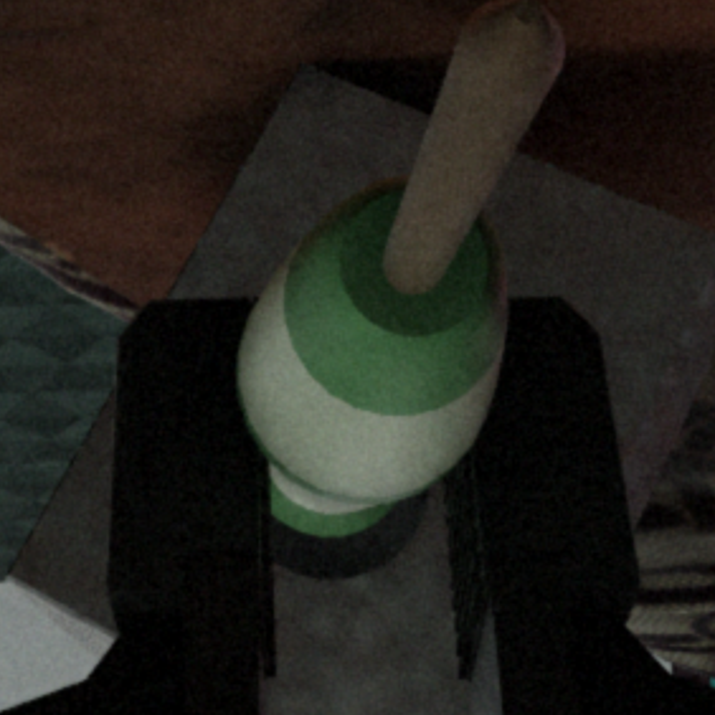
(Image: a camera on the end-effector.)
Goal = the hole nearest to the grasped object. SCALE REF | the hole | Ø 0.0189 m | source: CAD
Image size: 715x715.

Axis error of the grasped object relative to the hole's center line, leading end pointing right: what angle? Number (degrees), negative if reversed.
-3
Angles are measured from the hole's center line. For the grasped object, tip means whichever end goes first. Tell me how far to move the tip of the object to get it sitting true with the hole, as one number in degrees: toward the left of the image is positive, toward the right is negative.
-3°
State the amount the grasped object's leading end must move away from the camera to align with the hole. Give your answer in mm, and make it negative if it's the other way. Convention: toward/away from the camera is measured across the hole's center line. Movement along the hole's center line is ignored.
2.1
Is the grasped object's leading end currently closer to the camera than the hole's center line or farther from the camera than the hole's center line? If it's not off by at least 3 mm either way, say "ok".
ok
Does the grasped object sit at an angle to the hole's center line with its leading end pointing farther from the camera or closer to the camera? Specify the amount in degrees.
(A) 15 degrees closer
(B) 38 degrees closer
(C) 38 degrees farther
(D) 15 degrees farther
D
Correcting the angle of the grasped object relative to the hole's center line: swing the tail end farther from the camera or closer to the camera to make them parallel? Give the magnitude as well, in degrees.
15 degrees farther
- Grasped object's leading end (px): (327, 451)
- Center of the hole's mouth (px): (331, 481)
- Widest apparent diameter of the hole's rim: 196 px
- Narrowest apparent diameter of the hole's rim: 191 px
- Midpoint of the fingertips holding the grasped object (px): (350, 296)
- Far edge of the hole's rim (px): (296, 394)
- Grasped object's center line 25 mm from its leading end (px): (337, 429)
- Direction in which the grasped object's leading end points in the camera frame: [0.03, 0.27, 0.96]
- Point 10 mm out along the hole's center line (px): (319, 451)
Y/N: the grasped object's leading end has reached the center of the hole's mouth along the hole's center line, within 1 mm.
No
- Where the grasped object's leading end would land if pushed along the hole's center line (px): (346, 498)
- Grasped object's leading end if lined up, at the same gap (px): (311, 432)
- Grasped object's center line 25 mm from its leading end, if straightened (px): (291, 359)
